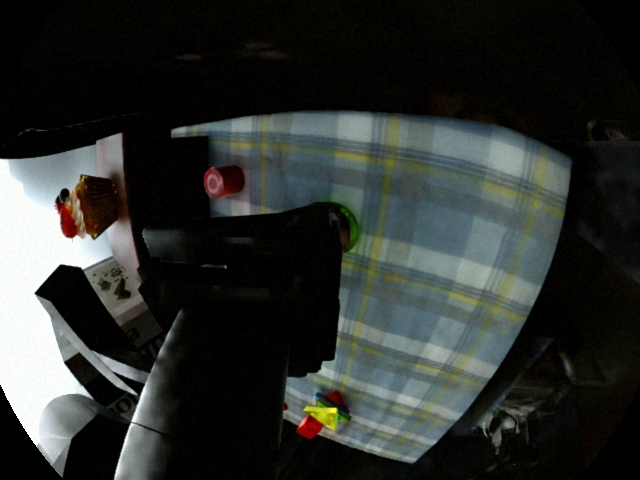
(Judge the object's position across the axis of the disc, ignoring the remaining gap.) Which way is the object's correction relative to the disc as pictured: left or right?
Right
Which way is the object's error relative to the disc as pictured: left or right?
Left
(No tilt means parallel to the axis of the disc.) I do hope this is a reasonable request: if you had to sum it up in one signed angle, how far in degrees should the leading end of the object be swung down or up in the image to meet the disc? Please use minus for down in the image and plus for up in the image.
-10°
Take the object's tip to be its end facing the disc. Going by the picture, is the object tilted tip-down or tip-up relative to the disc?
tip-up
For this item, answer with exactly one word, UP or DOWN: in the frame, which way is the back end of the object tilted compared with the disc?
DOWN
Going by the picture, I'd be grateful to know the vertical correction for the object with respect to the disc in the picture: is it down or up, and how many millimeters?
Down, 1.6 mm
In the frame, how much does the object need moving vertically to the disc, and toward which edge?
1.6 mm, toward the bottom edge
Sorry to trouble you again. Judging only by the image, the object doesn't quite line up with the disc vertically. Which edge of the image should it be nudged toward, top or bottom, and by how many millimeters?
Bottom, 1.6 mm
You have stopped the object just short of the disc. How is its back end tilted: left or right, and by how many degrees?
Right, 4°
